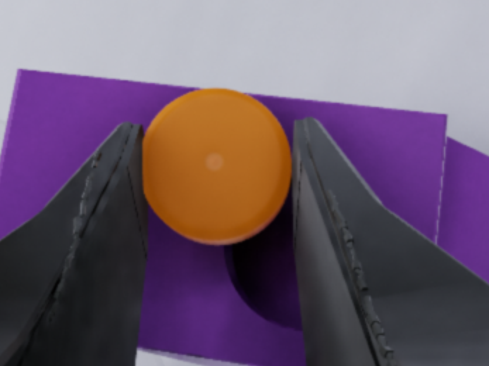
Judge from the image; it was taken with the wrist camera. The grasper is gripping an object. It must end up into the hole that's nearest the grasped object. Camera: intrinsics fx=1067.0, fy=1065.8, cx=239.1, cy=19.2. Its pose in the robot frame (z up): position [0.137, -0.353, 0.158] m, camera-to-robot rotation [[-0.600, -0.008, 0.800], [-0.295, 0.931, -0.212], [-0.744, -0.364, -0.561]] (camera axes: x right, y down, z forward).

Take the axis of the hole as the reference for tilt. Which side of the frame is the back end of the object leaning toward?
Right
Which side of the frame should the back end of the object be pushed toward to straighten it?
Left
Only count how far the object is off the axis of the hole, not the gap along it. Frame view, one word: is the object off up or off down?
up
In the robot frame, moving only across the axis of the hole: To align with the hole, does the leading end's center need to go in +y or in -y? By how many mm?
+y, 6.2 mm
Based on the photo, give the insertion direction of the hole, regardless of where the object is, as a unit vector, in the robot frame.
[0.65, 0.00, -0.76]
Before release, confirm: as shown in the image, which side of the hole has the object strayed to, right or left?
Left
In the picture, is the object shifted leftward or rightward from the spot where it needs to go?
It's shifted leftward.
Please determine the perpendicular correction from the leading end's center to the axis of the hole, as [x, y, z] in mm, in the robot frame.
[-11.2, 6.2, -9.5]
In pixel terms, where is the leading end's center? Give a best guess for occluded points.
(218, 171)
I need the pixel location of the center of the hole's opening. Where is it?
(305, 244)
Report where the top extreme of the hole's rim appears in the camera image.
(304, 161)
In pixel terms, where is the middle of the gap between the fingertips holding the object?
(215, 111)
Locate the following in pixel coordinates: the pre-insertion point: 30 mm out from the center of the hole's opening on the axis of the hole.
(275, 225)
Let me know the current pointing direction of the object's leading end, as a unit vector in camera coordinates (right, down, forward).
[0.03, 0.25, 0.97]
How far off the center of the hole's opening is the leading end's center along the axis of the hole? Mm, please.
Hard to tell from nearly end-on: probably 0 to 12 mm. A side view would settle it.
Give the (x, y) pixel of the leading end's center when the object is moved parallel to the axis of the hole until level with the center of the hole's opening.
(222, 173)
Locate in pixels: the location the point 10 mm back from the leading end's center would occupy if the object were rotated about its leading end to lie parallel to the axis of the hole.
(204, 160)
